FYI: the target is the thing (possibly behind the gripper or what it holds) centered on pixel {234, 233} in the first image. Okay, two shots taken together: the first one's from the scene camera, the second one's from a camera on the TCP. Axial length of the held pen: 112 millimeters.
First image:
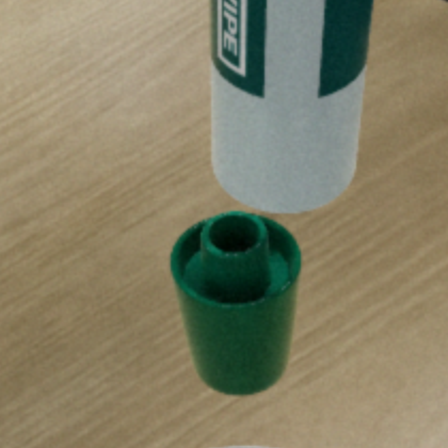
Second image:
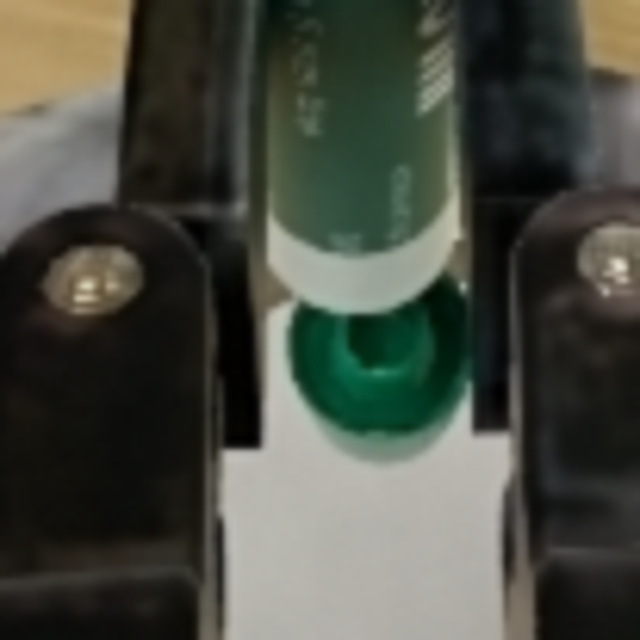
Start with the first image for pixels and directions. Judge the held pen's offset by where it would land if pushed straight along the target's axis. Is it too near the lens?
Yes

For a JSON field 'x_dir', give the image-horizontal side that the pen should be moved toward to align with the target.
left

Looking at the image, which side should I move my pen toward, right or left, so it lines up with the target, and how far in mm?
Left, 7 mm

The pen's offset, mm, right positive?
7 mm

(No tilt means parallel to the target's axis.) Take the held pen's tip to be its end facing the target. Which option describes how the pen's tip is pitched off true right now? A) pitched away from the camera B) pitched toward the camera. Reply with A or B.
A

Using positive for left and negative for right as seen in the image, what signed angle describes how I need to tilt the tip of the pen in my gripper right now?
-2°

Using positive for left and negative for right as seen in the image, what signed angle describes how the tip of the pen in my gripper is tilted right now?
2°

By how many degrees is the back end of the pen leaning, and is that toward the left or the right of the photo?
2°, toward the right.
